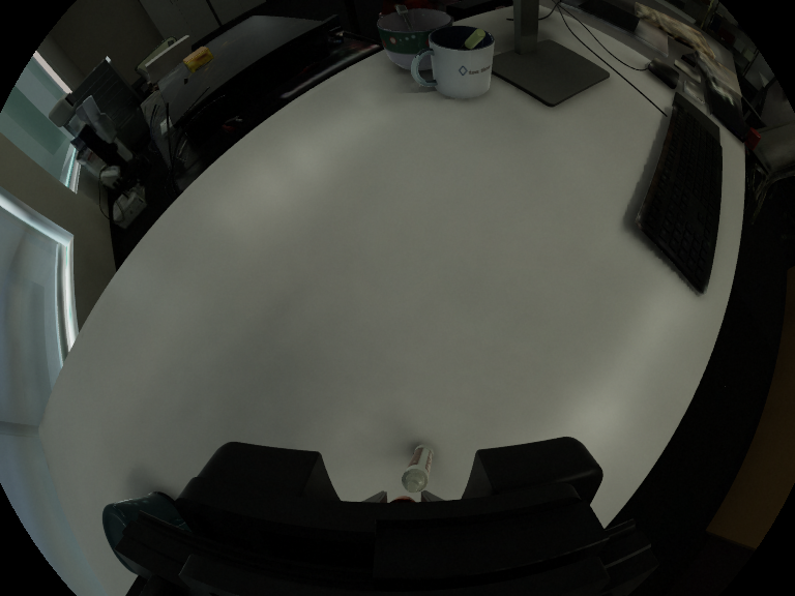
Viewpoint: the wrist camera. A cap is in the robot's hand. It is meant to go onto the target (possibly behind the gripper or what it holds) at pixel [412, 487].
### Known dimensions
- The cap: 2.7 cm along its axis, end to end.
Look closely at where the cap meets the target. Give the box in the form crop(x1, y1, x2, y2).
crop(340, 450, 450, 560)
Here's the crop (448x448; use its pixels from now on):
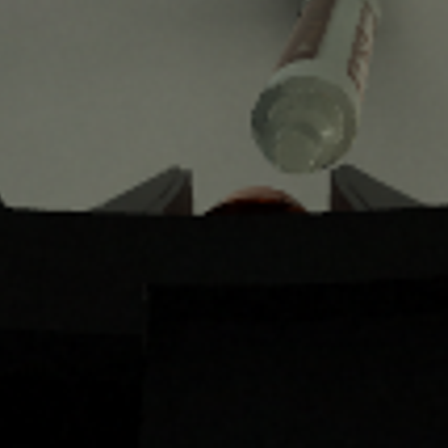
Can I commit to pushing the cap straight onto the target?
Not yet. Swing the cap's back end 10° away from the viewer, pivoting on its leading end. Shift the cap 5 mm toward the viewer. Then push it straight on.
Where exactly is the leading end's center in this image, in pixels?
[261, 237]
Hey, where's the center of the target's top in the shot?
[294, 153]
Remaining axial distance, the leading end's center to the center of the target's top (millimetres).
23 mm
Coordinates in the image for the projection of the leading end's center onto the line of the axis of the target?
[282, 205]
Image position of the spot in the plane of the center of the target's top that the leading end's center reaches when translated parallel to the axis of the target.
[275, 183]
